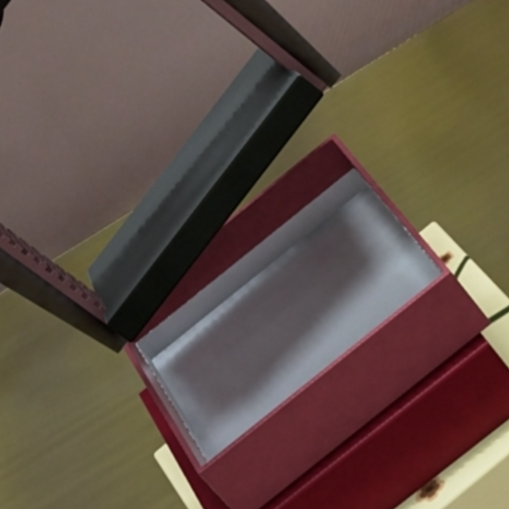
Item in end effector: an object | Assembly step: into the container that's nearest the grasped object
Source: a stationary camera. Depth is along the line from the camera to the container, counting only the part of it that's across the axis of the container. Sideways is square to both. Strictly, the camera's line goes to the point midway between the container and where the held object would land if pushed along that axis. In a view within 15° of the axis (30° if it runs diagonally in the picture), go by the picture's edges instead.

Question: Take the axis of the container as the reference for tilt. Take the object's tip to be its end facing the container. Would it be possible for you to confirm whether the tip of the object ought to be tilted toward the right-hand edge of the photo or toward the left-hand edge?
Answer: It ought to be tilted toward the left-hand edge.
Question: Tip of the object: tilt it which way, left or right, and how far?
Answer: 12° to the left
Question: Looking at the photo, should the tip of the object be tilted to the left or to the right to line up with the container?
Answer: To the left.
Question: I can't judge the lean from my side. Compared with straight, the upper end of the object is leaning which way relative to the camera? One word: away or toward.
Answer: away
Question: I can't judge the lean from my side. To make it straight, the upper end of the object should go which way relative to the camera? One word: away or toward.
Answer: toward
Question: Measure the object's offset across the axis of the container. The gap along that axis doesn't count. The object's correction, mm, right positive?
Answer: -5 mm
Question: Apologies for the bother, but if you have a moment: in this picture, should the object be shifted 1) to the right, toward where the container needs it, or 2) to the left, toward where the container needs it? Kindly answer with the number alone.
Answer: 2
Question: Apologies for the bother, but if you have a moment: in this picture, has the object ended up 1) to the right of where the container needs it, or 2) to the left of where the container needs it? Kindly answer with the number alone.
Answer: 1
